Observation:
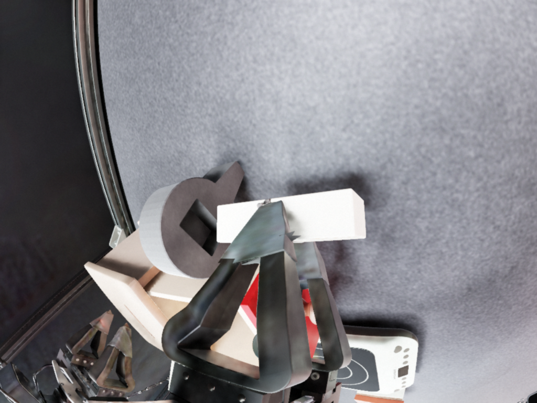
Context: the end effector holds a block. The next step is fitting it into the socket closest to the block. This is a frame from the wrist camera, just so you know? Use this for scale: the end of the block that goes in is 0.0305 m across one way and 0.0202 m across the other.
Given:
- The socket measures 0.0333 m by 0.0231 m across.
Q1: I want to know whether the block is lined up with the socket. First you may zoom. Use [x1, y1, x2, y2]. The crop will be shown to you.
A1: [140, 80, 430, 370]
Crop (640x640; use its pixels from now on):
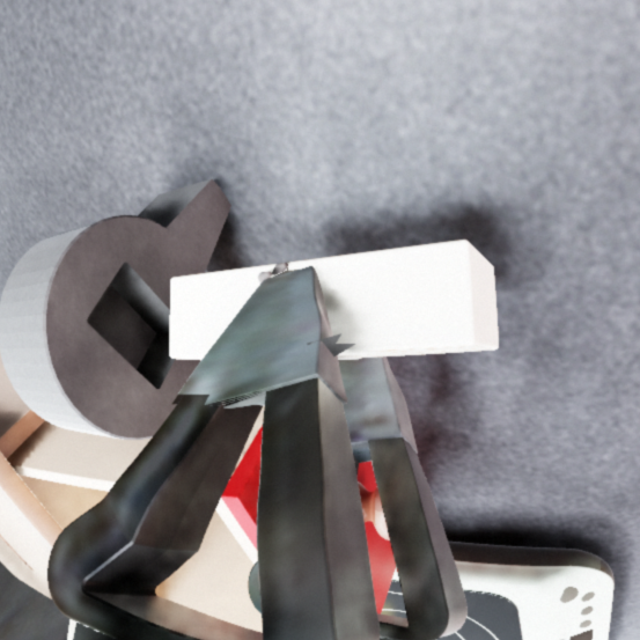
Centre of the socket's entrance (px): (141, 326)
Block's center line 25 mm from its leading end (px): (287, 316)
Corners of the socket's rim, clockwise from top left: (125, 260), (189, 331), (158, 390), (85, 321)
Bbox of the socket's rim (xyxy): [85, 260, 189, 390]
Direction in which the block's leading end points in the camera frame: [-0.86, 0.11, 0.50]
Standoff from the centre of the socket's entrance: 26.3 mm
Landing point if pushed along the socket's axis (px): (143, 326)
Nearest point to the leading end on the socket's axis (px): (204, 322)
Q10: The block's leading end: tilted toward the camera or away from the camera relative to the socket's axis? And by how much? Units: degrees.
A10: 6° toward
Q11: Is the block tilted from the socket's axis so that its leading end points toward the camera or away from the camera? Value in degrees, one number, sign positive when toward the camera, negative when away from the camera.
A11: 6
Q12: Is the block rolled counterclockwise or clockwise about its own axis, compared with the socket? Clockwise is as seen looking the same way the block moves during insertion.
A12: Counterclockwise
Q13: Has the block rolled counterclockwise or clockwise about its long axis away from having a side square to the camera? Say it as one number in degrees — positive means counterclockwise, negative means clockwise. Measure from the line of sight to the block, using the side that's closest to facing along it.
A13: -7
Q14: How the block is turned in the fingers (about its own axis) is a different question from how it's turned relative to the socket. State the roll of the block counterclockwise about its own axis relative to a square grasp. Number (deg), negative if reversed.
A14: 19
